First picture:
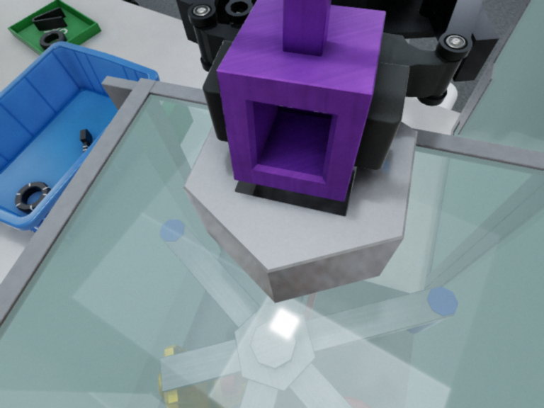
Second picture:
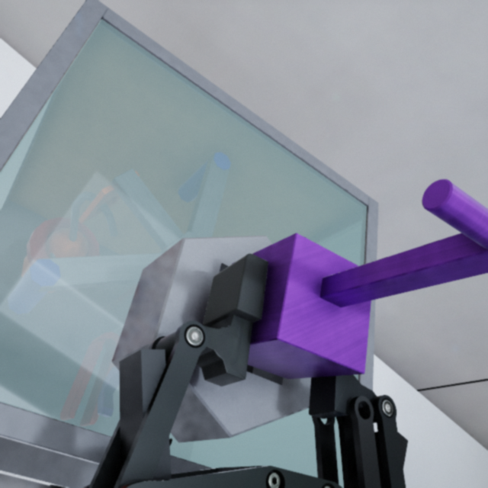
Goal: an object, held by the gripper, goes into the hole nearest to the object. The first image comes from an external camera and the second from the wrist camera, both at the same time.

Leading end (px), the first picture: (299, 150)
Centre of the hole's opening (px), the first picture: (302, 158)
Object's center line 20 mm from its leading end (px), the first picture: (303, 93)
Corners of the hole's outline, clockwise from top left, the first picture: (266, 109), (365, 126), (346, 216), (234, 191)
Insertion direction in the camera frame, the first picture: [0.07, 0.48, 0.87]
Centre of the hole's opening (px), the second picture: (251, 323)
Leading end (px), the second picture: (259, 320)
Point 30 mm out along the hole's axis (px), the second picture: (313, 298)
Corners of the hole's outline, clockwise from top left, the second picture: (221, 262), (292, 299), (282, 385), (200, 352)
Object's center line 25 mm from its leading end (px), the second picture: (309, 308)
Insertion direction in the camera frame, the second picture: [-0.58, 0.36, 0.73]
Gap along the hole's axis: 3.6 mm
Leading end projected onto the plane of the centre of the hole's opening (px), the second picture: (253, 323)
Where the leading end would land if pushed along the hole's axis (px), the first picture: (299, 158)

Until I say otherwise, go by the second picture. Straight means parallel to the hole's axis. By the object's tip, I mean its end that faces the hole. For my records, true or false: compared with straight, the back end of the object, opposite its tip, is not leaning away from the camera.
True

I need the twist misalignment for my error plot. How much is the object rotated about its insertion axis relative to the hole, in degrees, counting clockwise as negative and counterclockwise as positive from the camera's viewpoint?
2°

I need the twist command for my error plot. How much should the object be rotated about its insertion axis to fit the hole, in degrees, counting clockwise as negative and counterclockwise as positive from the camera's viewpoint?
-2°

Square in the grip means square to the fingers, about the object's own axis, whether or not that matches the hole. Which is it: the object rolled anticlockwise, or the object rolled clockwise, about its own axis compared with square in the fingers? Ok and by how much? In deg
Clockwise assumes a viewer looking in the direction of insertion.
0°

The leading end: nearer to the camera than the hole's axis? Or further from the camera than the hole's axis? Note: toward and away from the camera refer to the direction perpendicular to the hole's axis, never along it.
Further

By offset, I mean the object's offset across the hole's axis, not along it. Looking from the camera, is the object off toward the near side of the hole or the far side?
Far side
